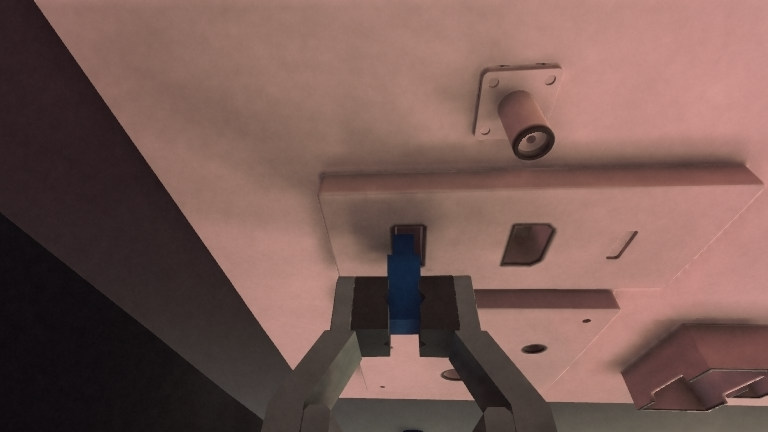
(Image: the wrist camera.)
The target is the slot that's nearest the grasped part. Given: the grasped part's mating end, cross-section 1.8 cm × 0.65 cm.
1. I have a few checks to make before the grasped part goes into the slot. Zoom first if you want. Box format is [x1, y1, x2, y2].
[310, 200, 460, 350]
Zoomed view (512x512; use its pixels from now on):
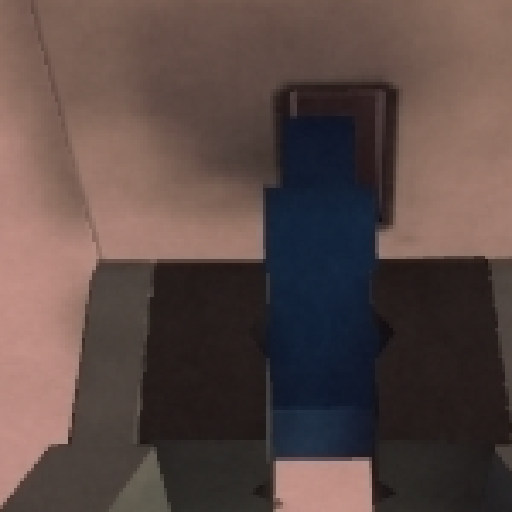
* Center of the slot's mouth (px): (338, 162)
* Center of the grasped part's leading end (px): (320, 175)
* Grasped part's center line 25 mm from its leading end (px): (326, 426)
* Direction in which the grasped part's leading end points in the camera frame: [0.02, -0.74, 0.67]
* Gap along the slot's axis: 0 mm
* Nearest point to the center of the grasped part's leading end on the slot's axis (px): (338, 163)
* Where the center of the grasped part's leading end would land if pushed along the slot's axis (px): (320, 173)

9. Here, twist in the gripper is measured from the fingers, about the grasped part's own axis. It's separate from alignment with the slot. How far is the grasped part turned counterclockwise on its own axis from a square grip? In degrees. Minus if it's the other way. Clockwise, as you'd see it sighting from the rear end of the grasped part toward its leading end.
+1

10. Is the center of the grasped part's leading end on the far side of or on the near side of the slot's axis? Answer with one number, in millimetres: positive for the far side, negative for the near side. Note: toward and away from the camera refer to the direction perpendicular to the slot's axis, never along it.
+2

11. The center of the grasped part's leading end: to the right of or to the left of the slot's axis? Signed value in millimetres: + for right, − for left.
-2
